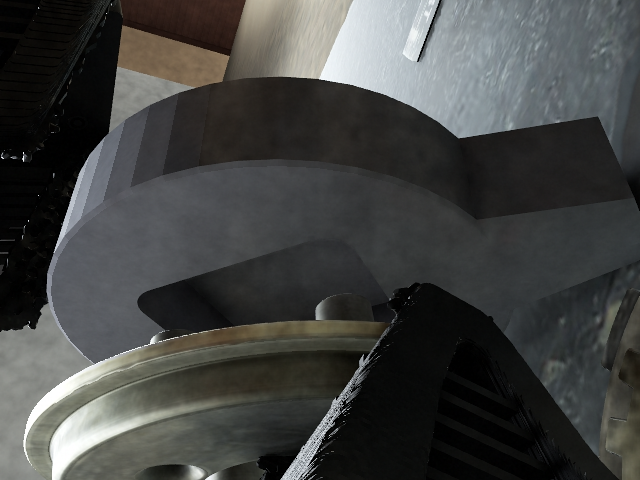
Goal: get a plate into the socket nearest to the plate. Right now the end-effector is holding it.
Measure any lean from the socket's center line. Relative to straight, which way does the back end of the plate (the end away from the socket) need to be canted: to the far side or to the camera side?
Camera side
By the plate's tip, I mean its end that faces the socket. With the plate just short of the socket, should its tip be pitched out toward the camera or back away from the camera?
Back away from the camera
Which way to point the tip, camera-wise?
Away from the camera.
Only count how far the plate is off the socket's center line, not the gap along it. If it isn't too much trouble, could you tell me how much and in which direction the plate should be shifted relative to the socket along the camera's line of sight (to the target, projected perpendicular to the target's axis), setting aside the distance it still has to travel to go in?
6.2 mm toward the camera
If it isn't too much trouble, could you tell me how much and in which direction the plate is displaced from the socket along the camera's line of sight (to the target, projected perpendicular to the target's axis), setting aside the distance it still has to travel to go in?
6.2 mm away from the camera
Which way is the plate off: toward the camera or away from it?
Away from the camera, 6.2 mm.
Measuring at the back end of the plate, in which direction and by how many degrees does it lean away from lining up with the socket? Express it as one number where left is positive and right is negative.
-4°
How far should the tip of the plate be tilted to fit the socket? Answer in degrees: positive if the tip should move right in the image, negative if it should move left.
+4°
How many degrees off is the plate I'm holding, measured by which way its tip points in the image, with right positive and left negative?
-4°
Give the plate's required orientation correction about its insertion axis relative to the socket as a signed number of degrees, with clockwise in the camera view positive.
-11°
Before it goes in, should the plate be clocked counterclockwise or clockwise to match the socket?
counterclockwise
